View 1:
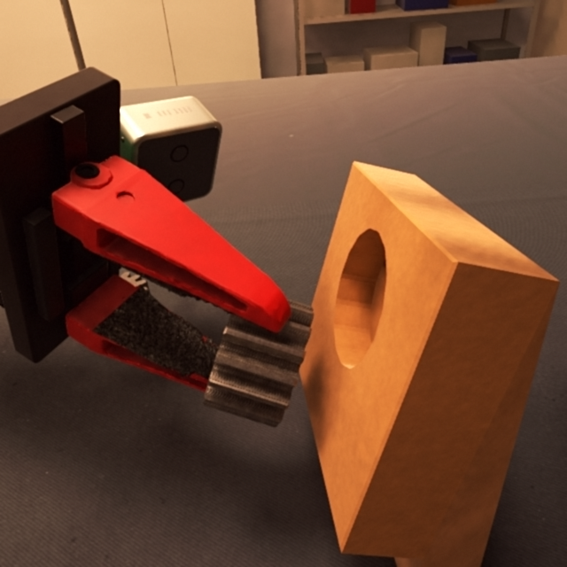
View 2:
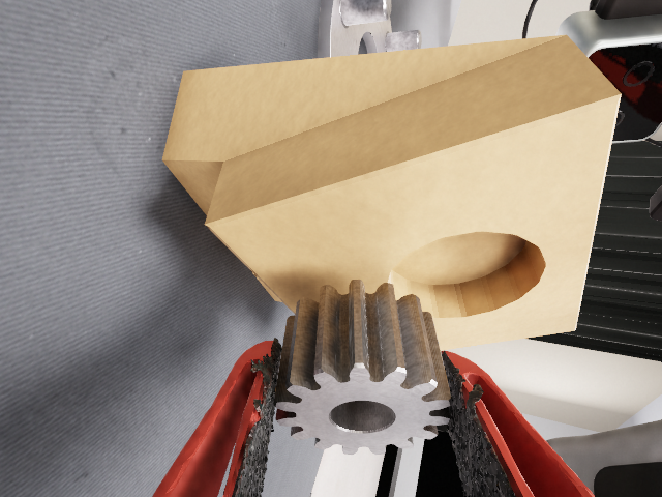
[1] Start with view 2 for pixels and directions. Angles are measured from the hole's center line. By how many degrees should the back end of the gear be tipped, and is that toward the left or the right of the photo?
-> 1.8°, toward the left.
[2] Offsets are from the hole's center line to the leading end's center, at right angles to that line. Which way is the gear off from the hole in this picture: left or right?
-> left
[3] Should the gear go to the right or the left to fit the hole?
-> It should go to the right.
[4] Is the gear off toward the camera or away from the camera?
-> away from the camera
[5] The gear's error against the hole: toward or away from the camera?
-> Away
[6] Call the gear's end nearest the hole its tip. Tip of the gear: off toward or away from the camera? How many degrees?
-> Away, 12.1°
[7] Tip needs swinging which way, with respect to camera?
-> Toward the camera.
